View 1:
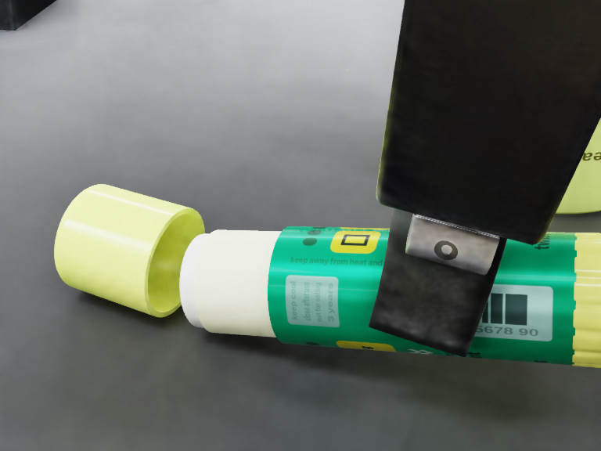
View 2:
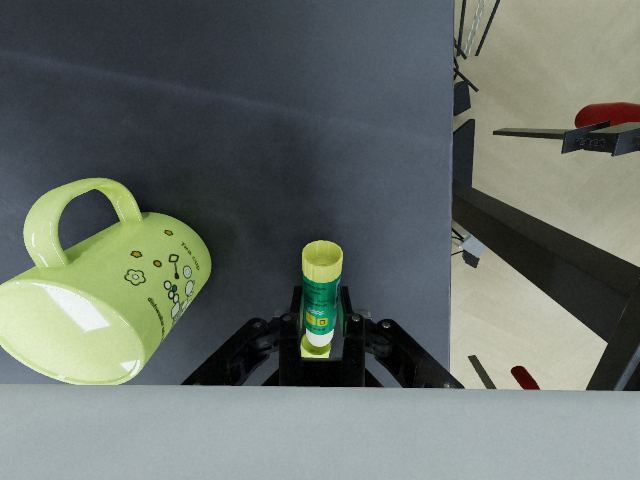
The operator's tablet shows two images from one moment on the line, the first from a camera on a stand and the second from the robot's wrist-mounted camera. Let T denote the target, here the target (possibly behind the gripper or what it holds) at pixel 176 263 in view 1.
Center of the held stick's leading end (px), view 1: [200, 280]
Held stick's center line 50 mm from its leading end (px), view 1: [384, 289]
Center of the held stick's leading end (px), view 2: [319, 335]
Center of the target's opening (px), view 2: [316, 342]
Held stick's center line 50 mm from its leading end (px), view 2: [320, 304]
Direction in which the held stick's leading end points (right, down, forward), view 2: [-0.02, 0.79, 0.61]
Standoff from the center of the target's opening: 8.5 mm
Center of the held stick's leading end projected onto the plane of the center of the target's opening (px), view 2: [318, 341]
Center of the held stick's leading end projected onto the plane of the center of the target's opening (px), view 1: [172, 271]

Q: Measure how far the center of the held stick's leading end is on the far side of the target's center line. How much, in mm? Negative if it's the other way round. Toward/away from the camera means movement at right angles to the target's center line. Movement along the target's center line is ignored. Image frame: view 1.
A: -0.6

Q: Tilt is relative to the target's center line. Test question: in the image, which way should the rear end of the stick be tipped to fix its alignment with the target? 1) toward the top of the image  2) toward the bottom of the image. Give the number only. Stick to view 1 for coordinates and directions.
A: 2

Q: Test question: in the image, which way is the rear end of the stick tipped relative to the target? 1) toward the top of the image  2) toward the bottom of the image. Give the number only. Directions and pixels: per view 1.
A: 1

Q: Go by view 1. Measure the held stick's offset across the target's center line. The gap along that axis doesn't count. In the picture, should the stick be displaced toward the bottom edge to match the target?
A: No
